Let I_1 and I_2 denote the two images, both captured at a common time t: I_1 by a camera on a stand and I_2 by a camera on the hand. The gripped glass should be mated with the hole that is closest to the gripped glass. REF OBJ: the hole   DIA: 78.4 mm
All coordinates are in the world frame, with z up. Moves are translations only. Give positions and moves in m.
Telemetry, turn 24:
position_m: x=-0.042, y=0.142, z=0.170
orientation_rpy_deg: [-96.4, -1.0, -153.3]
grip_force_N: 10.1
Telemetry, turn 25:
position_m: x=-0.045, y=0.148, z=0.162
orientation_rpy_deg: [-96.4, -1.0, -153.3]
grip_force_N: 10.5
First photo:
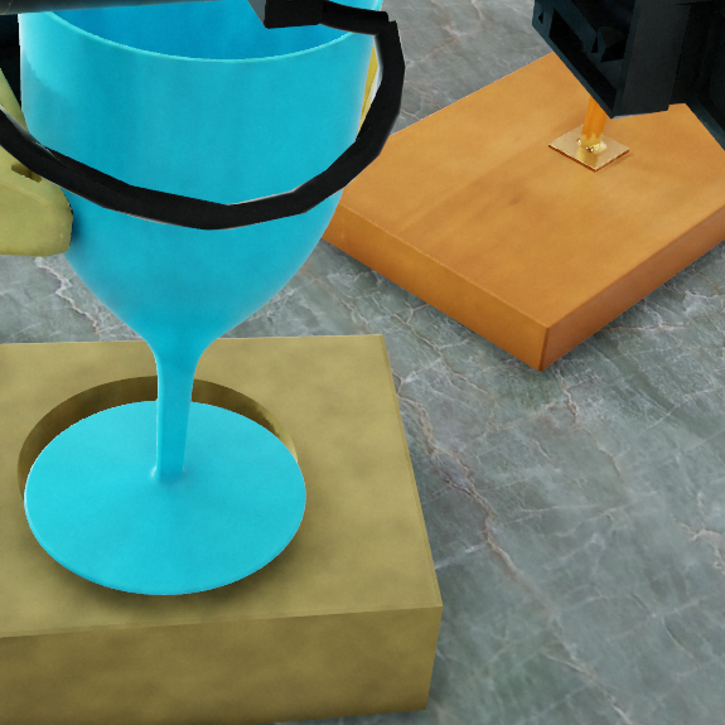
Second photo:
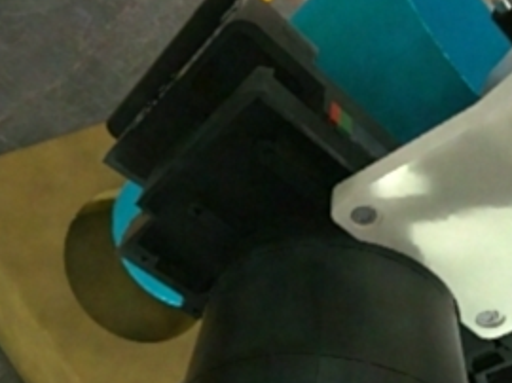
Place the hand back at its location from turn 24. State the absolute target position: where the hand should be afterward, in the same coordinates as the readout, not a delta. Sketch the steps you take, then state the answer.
Now at x=-0.045, y=0.148, z=0.162
Move by x=0.003, y=-0.006, z=0.008
x: -0.045 + 0.003 = -0.042
y: 0.148 - 0.006 = 0.142
z: 0.162 + 0.008 = 0.170
Answer: x=-0.042, y=0.142, z=0.170
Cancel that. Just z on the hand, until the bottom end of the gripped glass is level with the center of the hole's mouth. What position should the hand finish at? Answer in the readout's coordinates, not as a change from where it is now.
x=-0.045, y=0.148, z=0.154
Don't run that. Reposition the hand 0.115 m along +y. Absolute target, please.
x=-0.045, y=0.263, z=0.162
